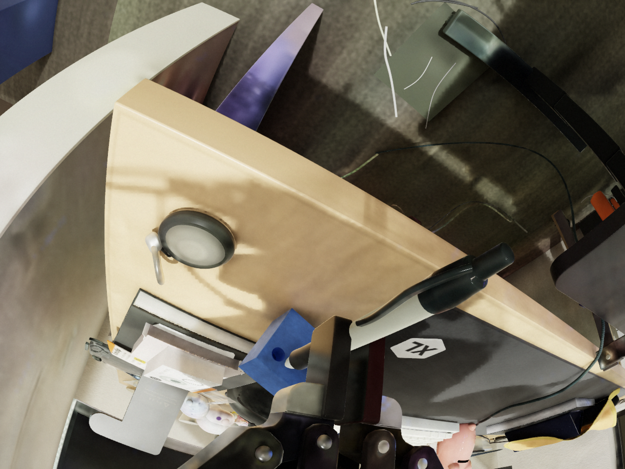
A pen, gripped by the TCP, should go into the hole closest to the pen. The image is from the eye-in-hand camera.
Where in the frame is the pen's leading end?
(287, 364)

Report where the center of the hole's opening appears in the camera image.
(278, 354)

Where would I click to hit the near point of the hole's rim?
(272, 356)

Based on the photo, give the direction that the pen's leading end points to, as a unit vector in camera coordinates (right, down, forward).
[-0.41, 0.49, 0.77]

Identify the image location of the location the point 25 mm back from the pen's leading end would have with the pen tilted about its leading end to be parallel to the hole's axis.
(311, 354)

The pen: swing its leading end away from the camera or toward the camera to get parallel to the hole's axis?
Toward

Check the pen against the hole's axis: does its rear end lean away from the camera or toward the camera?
Toward
